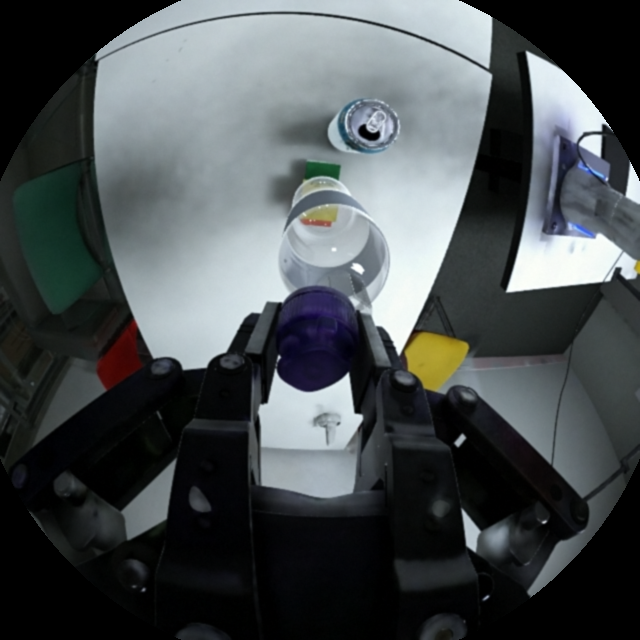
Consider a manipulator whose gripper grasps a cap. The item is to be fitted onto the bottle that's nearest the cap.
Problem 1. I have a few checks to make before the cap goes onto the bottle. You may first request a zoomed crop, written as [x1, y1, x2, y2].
[250, 230, 420, 400]
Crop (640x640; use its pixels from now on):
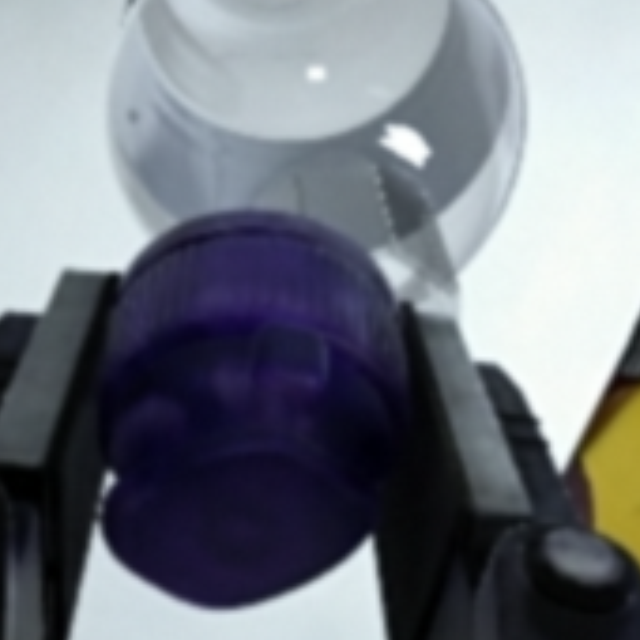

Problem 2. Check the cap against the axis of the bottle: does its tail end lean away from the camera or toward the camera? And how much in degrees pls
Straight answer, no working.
Toward, 1°

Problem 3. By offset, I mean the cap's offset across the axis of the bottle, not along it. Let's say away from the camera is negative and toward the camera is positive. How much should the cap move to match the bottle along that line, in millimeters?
-7 mm

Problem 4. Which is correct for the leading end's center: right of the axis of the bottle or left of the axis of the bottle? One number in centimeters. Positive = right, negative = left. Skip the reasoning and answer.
-1.2

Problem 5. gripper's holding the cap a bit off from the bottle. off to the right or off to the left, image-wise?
to the left
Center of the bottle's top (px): (357, 337)
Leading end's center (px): (255, 332)
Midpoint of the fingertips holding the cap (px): (250, 366)
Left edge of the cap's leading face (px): (112, 343)
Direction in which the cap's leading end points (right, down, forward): [0.03, -0.64, 0.77]
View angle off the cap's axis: 40°
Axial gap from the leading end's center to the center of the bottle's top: 0.5 cm
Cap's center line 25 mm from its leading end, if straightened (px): (263, 512)
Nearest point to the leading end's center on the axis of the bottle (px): (362, 368)
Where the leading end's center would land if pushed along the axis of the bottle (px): (253, 301)
